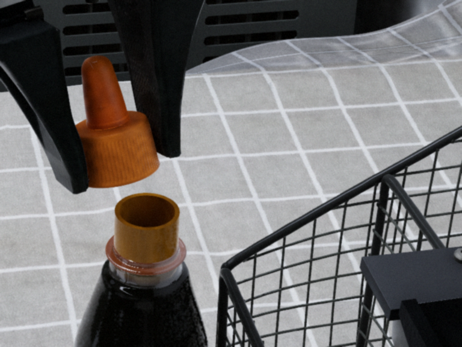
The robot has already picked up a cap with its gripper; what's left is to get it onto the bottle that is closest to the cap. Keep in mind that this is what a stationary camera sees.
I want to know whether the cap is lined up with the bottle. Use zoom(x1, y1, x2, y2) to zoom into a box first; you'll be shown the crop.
zoom(0, 50, 240, 290)
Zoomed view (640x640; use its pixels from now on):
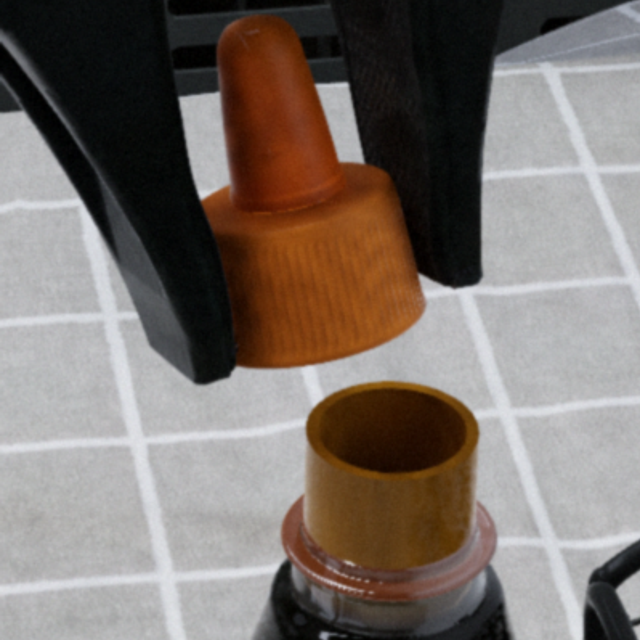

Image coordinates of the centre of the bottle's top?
(392, 429)

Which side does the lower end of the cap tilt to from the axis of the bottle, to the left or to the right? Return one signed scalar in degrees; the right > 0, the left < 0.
12

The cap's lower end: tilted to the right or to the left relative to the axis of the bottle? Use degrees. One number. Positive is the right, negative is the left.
12

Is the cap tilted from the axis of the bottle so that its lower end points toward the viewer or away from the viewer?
toward

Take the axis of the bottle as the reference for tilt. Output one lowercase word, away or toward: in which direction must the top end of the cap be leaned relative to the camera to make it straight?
toward

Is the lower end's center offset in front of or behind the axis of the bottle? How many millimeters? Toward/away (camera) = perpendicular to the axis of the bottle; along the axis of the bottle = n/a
0.2 mm in front

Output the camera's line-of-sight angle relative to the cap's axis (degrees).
71

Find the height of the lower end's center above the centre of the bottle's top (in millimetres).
17.5

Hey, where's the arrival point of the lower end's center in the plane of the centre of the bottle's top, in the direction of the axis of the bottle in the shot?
(315, 428)

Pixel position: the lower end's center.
(317, 326)

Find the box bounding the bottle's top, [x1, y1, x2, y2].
[306, 381, 479, 479]

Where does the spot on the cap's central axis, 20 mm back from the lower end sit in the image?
(289, 194)

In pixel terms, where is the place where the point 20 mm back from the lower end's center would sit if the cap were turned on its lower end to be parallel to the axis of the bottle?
(320, 206)
